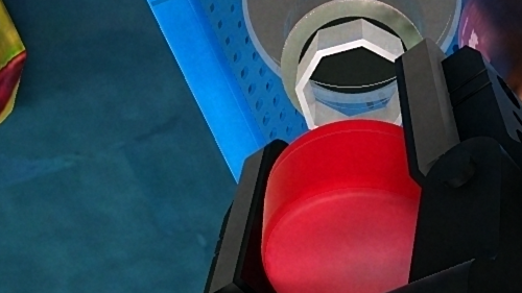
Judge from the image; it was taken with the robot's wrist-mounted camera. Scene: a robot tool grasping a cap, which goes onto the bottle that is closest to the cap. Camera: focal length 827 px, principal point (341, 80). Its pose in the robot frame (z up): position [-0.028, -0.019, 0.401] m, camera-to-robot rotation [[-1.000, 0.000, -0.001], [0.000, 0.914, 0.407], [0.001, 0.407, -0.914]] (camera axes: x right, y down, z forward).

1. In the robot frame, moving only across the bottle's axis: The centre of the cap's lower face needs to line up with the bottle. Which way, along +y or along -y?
+y
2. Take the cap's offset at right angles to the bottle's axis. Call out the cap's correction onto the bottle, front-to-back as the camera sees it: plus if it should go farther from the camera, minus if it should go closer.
+1.5 mm
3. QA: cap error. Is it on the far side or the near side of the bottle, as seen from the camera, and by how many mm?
Near side, 1.5 mm
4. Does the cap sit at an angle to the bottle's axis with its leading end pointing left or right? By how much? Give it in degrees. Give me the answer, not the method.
right, 2°
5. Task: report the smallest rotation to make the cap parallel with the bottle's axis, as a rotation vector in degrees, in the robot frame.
[6, -2, 0]
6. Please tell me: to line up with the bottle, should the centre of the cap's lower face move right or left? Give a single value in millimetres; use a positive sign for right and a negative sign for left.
-0.3
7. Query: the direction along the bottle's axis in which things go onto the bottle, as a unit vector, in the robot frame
[0.00, 0.00, -1.00]
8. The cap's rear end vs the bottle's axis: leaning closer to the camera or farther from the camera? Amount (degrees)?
farther, 6°
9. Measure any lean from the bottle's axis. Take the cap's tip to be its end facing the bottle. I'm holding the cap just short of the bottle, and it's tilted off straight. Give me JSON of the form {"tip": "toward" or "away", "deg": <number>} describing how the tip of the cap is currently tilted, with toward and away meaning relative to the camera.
{"tip": "toward", "deg": 6}
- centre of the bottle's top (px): (355, 95)
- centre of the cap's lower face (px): (361, 197)
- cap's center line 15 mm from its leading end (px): (360, 261)
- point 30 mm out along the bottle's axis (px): (358, 167)
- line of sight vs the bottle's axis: 25°
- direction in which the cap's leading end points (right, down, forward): [0.03, -0.51, 0.86]
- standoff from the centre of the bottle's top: 42.4 mm
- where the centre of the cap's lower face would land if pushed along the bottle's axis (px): (356, 88)
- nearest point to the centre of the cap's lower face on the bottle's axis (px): (359, 205)
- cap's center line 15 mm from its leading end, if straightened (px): (363, 252)
